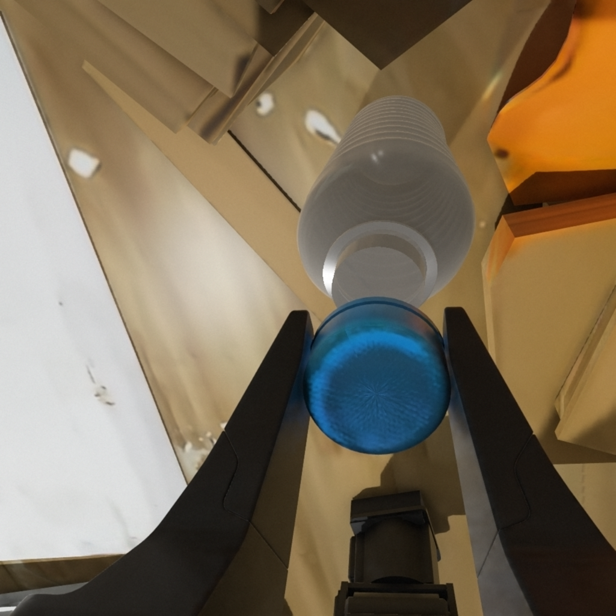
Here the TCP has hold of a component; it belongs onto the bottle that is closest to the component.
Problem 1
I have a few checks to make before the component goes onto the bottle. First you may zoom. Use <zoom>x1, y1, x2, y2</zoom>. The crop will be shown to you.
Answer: <zoom>210, 150, 530, 470</zoom>
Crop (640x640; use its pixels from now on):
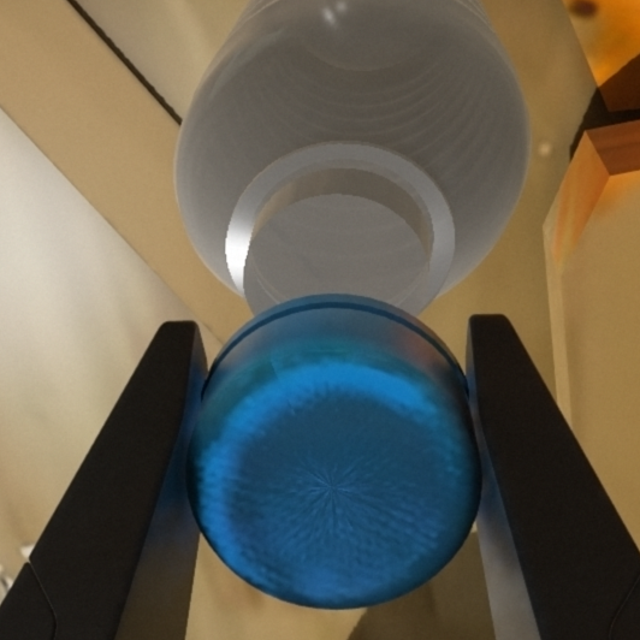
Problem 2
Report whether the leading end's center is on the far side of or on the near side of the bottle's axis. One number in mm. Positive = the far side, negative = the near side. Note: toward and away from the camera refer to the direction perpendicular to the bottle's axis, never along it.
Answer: 1.9
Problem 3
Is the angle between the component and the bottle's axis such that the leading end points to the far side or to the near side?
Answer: far side
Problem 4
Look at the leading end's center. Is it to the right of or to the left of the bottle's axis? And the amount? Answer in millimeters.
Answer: 0.2 mm right
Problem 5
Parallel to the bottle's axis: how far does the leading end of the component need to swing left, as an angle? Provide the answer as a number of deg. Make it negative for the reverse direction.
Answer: 0.6
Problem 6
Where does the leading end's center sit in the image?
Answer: (335, 423)
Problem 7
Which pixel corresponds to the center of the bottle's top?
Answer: (335, 279)
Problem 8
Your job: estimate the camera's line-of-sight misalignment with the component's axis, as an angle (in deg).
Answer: 24.4
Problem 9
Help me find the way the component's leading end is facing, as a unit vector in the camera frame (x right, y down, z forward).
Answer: [0.12, -0.33, 0.94]
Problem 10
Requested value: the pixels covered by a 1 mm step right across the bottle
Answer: 7.1
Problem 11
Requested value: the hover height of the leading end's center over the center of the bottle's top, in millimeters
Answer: 33.8
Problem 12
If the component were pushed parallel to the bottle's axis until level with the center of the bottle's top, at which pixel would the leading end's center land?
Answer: (336, 291)
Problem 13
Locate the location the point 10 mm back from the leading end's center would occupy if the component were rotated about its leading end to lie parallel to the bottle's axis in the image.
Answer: (334, 474)
